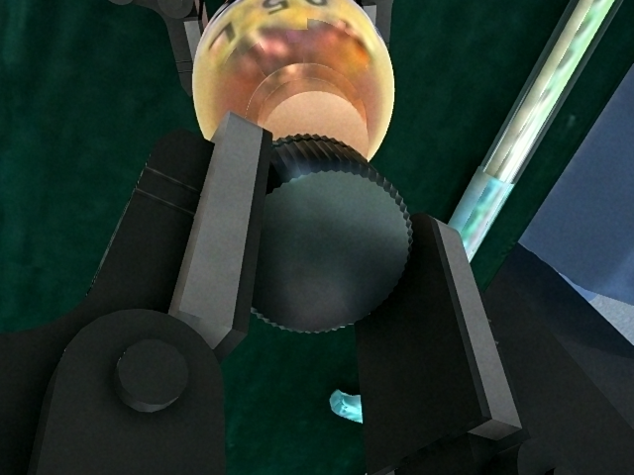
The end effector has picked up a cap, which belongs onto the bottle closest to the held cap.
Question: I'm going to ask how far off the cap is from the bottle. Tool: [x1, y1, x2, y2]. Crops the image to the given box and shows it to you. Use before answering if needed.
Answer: [120, 0, 400, 280]
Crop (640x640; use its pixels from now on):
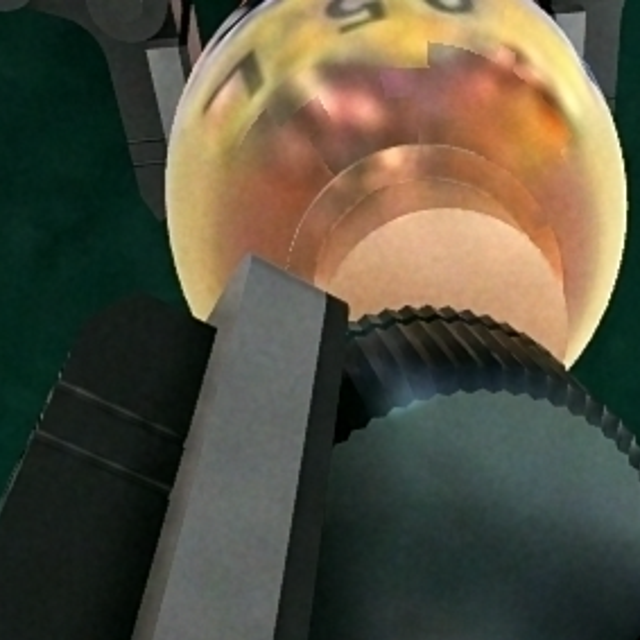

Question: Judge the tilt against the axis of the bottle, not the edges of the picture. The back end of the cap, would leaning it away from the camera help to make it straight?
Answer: Yes

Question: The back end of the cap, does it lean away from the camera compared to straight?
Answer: No

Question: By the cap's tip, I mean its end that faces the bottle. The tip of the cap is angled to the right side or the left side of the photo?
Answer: It is angled to the left side.

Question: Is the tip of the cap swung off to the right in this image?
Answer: No.

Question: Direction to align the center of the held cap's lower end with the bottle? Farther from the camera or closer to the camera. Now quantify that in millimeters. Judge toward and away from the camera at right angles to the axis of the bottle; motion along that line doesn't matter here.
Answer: Closer, 2.8 mm

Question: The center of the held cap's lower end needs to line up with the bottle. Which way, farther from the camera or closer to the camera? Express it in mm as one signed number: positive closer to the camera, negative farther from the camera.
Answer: 2.8

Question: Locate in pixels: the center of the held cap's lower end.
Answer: (418, 494)

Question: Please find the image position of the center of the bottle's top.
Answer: (444, 338)

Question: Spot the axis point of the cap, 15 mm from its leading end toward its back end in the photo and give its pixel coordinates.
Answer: (461, 574)

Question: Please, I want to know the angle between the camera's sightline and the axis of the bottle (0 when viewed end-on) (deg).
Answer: 19°

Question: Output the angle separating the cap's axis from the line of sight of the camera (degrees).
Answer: 24°

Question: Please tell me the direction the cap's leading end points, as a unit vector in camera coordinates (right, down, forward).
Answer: [-0.22, -0.40, 0.89]

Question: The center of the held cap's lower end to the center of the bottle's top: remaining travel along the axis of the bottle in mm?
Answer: 25.4 mm

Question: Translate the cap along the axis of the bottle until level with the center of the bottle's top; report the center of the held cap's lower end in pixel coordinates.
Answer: (392, 382)

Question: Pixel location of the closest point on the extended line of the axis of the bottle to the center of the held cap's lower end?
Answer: (484, 440)
